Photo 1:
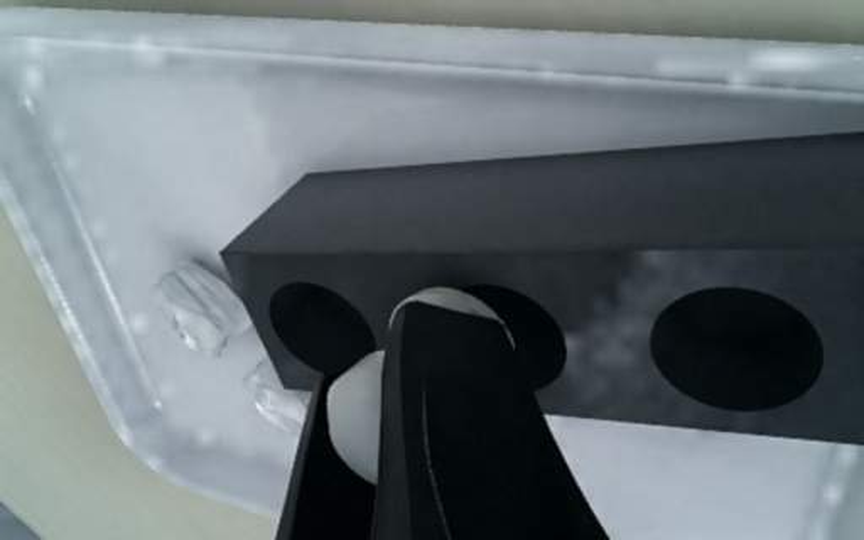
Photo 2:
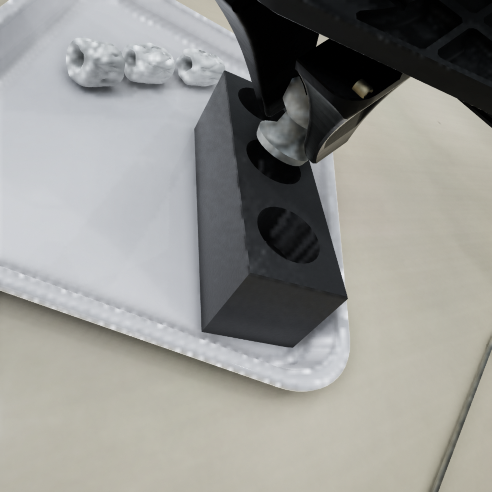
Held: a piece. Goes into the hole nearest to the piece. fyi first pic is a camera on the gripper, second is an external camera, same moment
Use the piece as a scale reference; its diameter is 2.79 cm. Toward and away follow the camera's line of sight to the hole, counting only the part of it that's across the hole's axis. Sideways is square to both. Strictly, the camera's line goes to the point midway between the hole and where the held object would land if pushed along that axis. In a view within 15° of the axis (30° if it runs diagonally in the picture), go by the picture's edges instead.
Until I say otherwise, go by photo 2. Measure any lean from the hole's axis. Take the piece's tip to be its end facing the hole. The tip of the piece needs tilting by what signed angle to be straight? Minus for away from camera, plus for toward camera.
-6°
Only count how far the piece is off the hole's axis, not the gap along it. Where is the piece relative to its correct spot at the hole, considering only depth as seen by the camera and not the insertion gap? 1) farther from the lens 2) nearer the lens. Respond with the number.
1
